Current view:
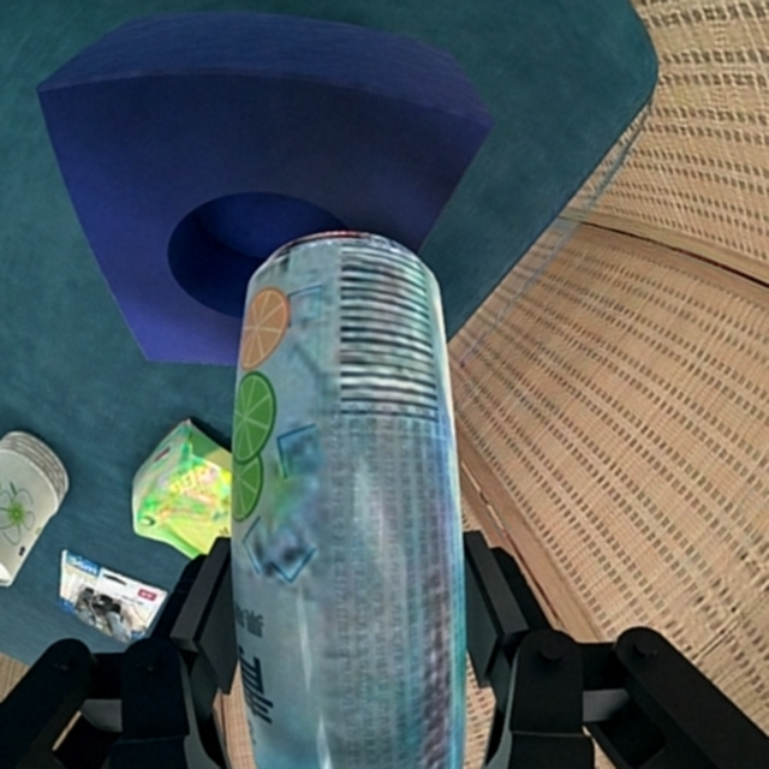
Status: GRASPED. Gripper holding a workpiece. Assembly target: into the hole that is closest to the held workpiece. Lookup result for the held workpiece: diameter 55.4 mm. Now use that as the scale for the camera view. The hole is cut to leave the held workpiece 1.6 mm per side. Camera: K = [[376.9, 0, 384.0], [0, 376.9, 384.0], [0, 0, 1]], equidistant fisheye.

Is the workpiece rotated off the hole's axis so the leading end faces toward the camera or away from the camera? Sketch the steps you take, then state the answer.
If it were straight, the workpiece would be seen about 53° from end-on
It's seen about 56° from end-on
Its back end leans 56 - 53 = 3° away from the camera, so its leading end points toward the camera
Answer: toward

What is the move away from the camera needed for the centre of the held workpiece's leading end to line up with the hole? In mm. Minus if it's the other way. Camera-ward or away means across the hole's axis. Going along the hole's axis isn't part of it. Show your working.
Leading end at (343, 285), hole at (263, 269)
Gap along the axis ≈ 3.0 mm
Pushed straight in, it lands at (343, 277)
Its miss has a component of 3.8 px away from the camera
Scale that way ≈ 2.11 px/mm
Offset = 3.8 / 2.11 = 1.8 mm
Answer: -1.8

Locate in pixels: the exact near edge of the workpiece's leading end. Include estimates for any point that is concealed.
(357, 229)

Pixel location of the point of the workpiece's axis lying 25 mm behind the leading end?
(343, 363)

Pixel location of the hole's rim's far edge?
(267, 322)

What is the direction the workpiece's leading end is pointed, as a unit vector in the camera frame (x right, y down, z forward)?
[-0.04, -0.95, 0.32]

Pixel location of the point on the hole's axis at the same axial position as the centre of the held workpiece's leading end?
(262, 277)

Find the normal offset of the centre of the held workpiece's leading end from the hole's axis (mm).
23.9
